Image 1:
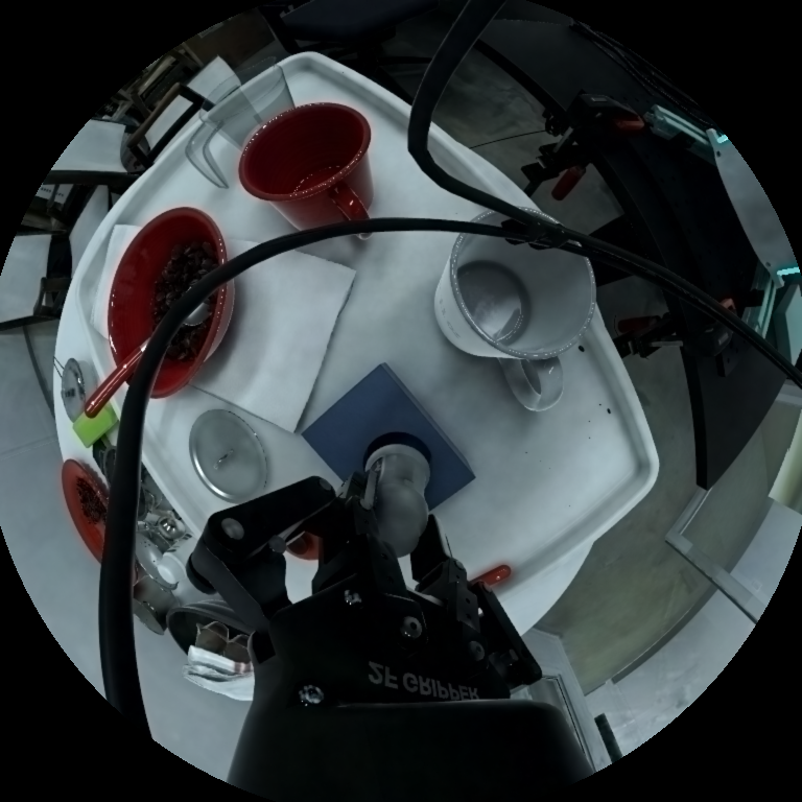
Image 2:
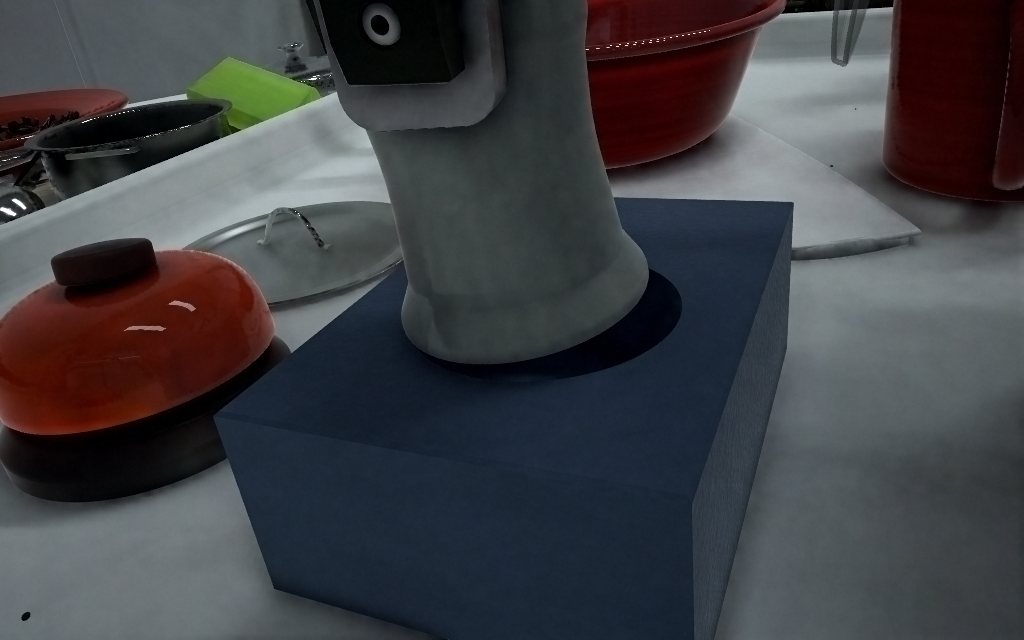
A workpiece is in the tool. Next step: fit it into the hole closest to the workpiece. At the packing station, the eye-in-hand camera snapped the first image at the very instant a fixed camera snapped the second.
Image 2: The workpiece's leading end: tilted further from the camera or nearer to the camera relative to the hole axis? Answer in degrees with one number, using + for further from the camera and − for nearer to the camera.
2
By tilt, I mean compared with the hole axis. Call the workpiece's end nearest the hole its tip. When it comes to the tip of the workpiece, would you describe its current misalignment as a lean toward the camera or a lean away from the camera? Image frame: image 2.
Away
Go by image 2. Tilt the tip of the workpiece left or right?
Left
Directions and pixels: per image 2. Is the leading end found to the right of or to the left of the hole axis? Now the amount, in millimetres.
3.3 mm left
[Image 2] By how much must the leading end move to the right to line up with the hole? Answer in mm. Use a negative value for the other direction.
3.3
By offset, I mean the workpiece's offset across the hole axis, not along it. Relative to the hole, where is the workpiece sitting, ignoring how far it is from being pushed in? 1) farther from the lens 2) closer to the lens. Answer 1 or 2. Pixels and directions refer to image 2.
2
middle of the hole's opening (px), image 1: (397, 465)
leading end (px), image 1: (397, 472)
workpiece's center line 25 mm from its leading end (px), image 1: (395, 492)
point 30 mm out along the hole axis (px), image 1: (395, 484)
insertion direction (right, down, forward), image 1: [0.03, -0.16, 0.99]
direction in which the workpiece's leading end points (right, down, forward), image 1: [0.04, -0.27, 0.96]
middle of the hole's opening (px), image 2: (544, 309)
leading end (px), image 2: (524, 295)
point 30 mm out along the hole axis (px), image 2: (526, 149)
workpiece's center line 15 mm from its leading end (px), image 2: (506, 219)
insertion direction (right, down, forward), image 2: [0.12, 0.88, 0.46]
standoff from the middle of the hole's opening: 4.0 mm
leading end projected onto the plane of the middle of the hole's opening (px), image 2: (527, 314)
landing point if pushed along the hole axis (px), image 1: (397, 470)
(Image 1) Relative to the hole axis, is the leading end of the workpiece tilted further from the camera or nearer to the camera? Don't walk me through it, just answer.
nearer
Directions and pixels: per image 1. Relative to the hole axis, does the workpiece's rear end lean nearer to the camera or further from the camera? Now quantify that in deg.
6 degrees further
